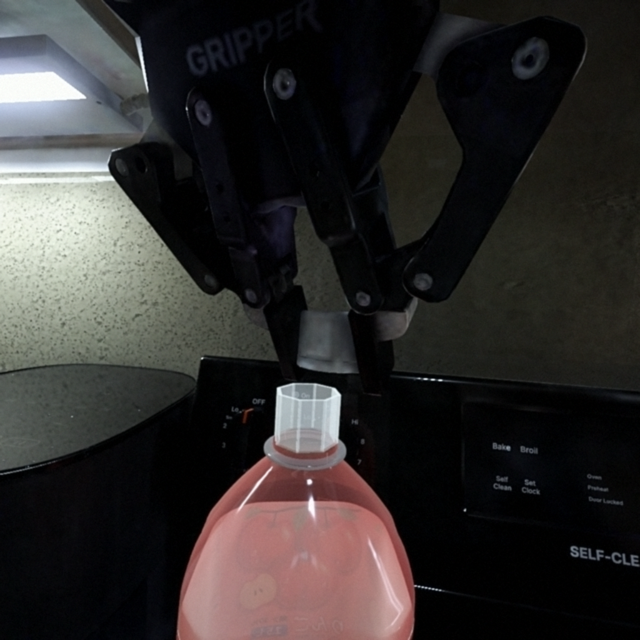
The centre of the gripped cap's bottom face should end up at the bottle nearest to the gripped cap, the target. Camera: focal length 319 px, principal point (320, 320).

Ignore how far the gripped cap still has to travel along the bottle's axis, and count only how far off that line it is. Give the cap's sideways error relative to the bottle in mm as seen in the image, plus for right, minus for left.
+9.8 mm
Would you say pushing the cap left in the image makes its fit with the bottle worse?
No
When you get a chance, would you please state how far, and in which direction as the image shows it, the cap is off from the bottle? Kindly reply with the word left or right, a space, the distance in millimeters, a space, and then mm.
right 9.8 mm
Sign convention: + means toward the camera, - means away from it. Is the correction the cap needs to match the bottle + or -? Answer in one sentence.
The correction is +.
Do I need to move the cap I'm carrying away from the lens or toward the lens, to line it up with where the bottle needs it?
I need to move it toward the lens.
